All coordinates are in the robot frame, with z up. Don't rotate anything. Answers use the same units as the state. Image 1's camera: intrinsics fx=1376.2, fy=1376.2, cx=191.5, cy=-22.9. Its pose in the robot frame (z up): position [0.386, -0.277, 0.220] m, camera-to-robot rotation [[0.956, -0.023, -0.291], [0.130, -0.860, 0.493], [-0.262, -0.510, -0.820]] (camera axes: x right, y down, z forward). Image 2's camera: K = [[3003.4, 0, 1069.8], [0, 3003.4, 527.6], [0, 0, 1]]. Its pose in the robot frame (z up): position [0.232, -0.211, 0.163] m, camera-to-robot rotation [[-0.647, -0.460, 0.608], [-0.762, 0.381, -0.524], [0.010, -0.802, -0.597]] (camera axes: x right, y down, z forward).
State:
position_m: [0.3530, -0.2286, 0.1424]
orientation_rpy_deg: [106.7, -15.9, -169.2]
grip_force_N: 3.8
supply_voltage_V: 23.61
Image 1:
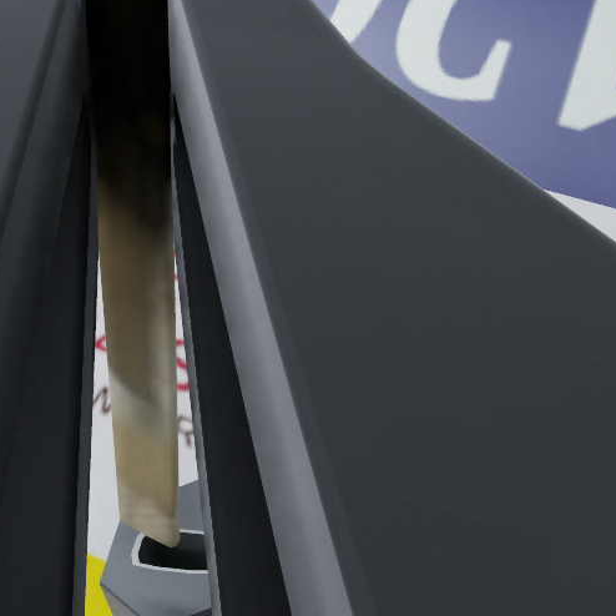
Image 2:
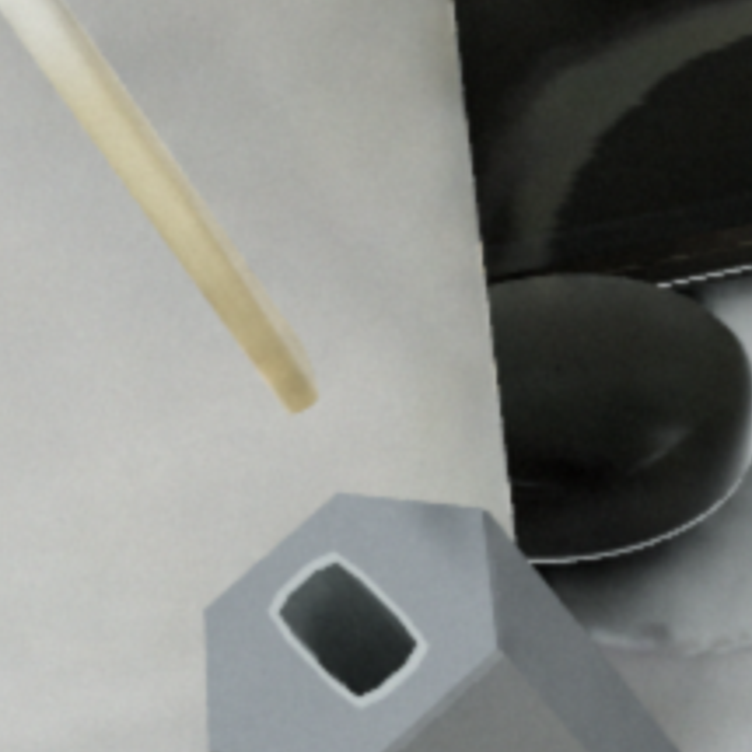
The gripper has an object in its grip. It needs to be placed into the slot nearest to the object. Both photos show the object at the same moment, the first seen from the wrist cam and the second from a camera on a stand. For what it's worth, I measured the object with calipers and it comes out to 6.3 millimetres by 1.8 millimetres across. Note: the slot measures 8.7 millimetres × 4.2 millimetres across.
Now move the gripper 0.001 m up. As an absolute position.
[0.3530, -0.2286, 0.1434]
